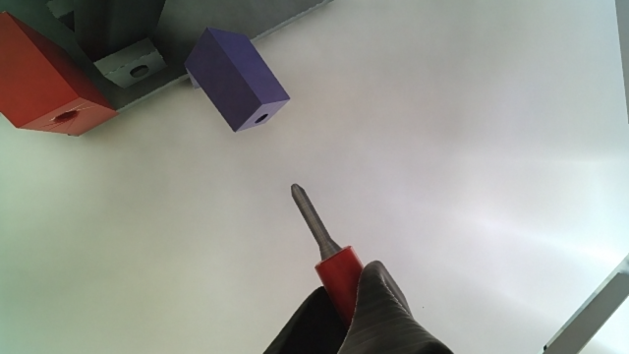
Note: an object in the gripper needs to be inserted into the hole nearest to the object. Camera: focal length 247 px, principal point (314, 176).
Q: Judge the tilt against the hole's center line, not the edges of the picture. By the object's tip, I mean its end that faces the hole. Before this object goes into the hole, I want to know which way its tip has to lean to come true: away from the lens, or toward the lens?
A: Toward the lens
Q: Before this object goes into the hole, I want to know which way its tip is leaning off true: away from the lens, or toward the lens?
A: Away from the lens
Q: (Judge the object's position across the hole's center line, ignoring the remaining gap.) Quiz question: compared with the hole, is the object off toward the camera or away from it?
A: Toward it
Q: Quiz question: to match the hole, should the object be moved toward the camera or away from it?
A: Away from it
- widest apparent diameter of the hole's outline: 16 px
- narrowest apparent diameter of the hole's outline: 4 px
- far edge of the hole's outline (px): (262, 120)
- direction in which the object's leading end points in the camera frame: [-0.49, -0.84, 0.23]
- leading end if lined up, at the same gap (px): (303, 176)
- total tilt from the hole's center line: 18°
